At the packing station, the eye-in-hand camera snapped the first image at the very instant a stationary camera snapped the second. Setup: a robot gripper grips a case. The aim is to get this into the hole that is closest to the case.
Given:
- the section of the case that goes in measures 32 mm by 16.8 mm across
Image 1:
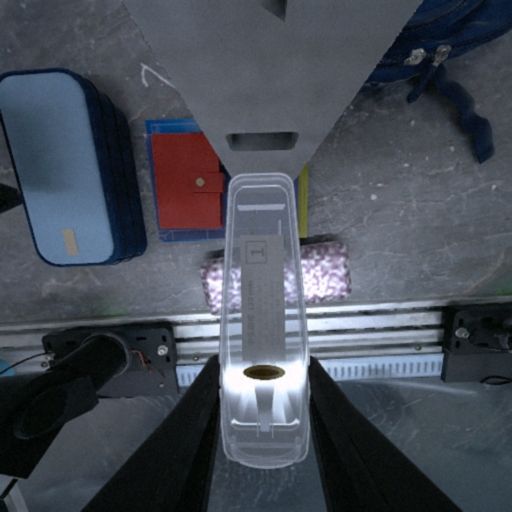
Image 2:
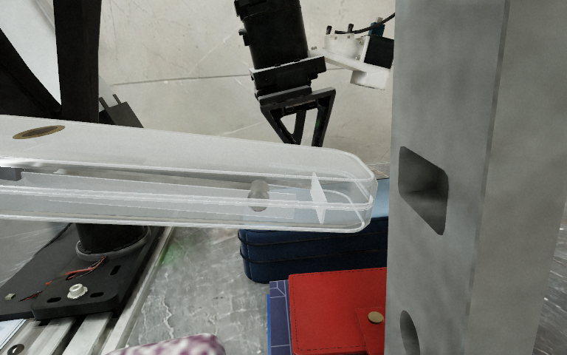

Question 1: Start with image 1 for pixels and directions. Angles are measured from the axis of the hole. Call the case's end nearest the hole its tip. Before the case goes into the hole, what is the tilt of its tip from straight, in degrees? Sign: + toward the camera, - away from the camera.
-10°
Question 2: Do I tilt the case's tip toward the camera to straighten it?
Yes.
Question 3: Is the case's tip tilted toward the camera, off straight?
No.
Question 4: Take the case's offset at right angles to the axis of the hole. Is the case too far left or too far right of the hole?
left
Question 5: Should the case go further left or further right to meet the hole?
right
